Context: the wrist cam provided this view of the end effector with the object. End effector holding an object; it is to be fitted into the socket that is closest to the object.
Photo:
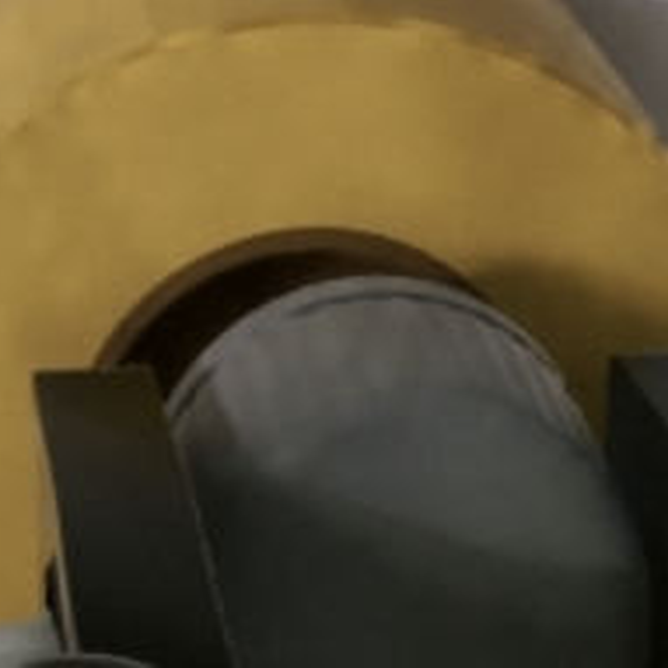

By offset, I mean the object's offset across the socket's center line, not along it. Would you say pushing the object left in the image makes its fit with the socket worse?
No
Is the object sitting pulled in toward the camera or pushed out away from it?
Pulled in toward the camera, 4.7 mm.
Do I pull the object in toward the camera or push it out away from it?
Push it out away from the camera, 4.7 mm.
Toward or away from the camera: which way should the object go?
Away from the camera
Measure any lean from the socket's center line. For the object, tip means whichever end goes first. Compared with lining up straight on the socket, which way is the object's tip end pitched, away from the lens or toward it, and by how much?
Away from the lens, 4°
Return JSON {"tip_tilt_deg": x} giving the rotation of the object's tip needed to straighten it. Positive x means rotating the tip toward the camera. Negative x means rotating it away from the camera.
{"tip_tilt_deg": 4}
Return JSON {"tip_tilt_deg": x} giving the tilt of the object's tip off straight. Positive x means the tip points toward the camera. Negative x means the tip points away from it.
{"tip_tilt_deg": -4}
